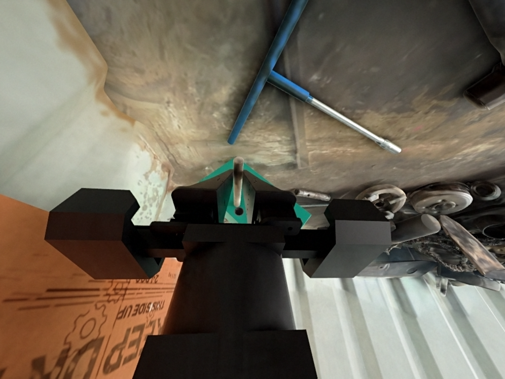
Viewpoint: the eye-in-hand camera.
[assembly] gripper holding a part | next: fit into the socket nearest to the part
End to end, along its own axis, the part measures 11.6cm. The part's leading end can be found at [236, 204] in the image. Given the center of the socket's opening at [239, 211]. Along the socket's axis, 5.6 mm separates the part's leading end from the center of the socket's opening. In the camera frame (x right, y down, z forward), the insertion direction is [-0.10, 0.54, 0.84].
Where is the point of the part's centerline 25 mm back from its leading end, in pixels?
[237, 198]
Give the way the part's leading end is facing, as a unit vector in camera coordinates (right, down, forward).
[-0.10, 0.46, 0.88]
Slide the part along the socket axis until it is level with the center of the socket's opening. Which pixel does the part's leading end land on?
[236, 205]
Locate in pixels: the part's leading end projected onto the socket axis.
[239, 209]
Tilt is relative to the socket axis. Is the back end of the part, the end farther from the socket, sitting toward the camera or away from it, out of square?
Toward the camera
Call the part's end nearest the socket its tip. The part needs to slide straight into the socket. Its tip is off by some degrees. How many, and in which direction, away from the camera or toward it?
5 degrees, away from the camera.
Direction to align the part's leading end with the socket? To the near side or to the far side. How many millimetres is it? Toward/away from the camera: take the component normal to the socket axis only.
9.8 mm to the near side
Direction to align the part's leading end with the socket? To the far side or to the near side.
Near side
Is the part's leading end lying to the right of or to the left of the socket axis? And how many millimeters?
4.1 mm left
